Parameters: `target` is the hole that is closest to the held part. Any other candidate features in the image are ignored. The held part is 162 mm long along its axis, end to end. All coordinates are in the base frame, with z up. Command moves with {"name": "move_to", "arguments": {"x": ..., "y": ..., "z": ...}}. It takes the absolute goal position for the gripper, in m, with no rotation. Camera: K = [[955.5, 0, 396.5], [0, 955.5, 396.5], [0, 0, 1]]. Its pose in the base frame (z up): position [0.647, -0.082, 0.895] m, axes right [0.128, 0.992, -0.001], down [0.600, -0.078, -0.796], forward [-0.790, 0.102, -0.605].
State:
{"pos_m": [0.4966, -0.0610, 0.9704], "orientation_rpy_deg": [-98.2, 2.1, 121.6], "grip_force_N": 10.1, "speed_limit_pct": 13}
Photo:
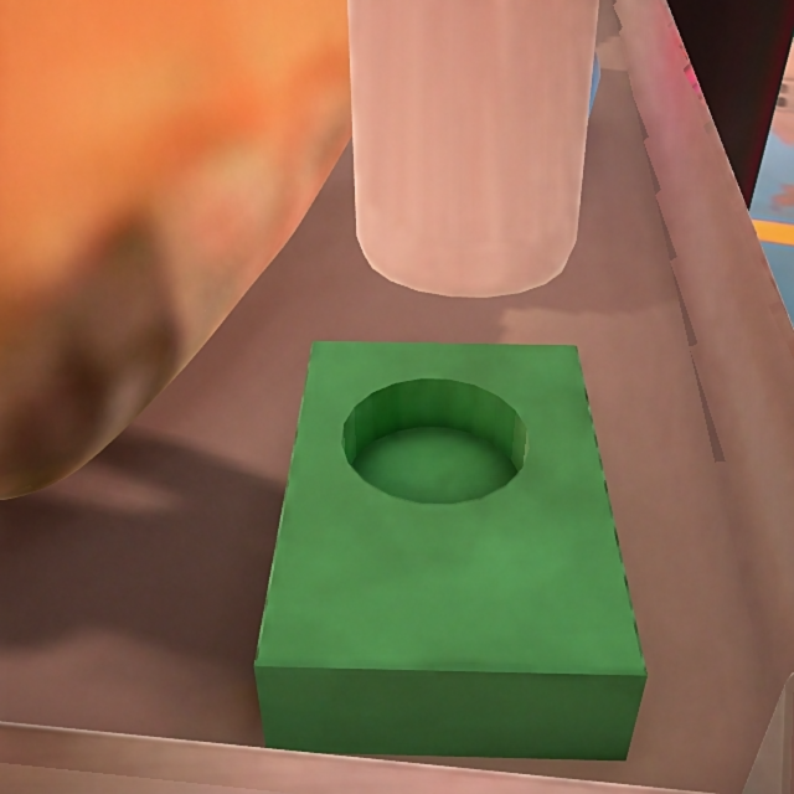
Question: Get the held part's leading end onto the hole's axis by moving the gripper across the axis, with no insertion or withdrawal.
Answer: {"name": "move_to", "arguments": {"x": 0.4860, "y": -0.0629, "z": 0.9704}}
